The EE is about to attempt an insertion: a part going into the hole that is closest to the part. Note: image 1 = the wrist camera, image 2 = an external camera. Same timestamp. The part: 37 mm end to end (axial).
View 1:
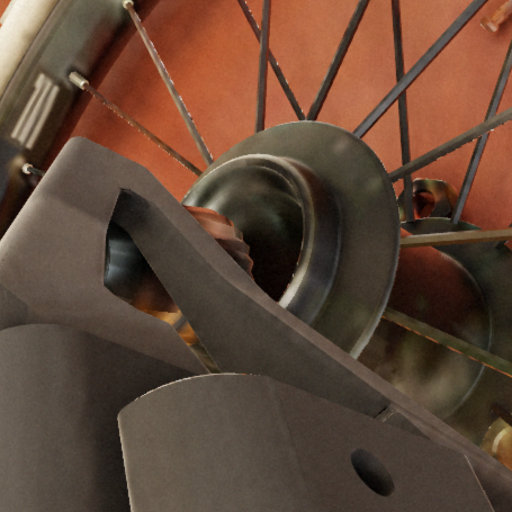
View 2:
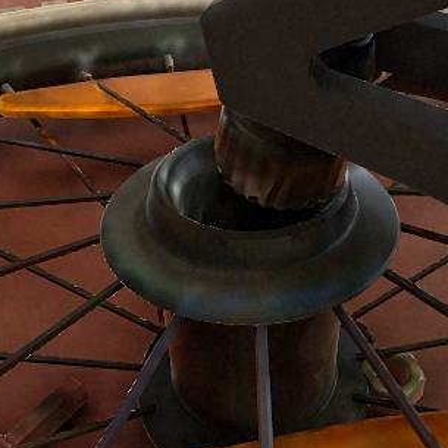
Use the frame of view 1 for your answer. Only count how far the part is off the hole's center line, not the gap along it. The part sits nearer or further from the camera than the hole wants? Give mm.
Nearer, 3.5 mm.
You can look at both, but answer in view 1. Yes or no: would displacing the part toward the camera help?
No
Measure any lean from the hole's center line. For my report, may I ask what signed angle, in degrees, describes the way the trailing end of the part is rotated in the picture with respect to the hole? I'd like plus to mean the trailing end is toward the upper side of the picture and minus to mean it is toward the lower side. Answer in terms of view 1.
-12°
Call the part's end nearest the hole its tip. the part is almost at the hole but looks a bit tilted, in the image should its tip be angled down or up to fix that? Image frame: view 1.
its tip should be angled down.
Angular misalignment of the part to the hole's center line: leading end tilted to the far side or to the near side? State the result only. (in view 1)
Far side
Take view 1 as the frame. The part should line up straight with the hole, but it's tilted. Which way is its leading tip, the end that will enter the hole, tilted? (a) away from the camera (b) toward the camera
a
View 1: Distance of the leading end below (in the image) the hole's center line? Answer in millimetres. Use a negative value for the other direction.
+5.8
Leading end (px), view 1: (206, 277)
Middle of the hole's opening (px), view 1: (224, 250)
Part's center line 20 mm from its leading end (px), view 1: (122, 267)
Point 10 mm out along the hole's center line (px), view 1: (186, 231)
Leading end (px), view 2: (277, 169)
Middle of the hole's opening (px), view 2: (251, 173)
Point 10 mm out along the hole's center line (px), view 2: (250, 127)
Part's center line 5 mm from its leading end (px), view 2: (282, 148)
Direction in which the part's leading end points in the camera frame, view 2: [-0.20, 0.71, 0.68]
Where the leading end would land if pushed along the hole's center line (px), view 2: (277, 187)
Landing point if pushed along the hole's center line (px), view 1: (222, 285)
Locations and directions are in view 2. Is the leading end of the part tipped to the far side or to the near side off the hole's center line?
Far side
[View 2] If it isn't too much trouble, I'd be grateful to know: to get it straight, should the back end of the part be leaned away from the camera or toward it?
Away
